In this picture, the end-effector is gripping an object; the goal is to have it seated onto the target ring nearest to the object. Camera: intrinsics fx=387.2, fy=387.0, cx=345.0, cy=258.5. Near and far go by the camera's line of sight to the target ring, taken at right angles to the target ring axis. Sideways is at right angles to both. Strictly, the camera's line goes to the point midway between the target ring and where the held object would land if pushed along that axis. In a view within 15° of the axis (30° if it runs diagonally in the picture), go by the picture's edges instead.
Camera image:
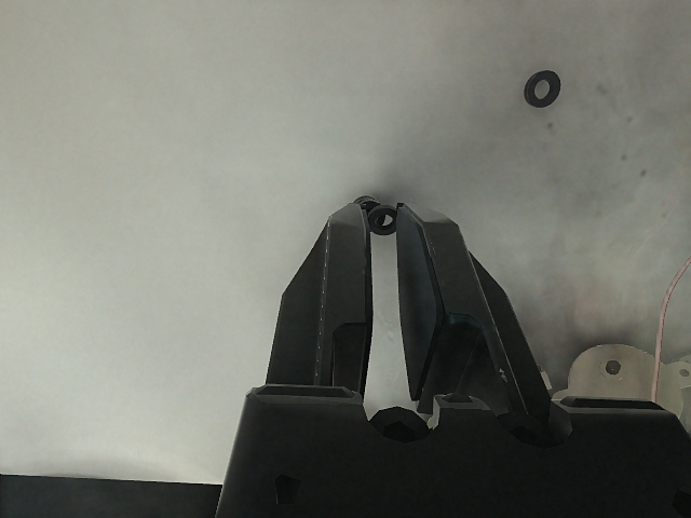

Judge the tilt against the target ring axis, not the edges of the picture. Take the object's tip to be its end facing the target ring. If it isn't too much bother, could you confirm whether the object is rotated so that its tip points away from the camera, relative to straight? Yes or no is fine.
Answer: No

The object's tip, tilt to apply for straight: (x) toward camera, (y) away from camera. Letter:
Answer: y

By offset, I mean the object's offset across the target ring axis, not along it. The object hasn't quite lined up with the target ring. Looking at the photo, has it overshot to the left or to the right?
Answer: It has overshot to the right.

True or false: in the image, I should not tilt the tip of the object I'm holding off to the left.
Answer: False

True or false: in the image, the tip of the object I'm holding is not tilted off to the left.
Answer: True

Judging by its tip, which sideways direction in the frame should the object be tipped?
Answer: Left
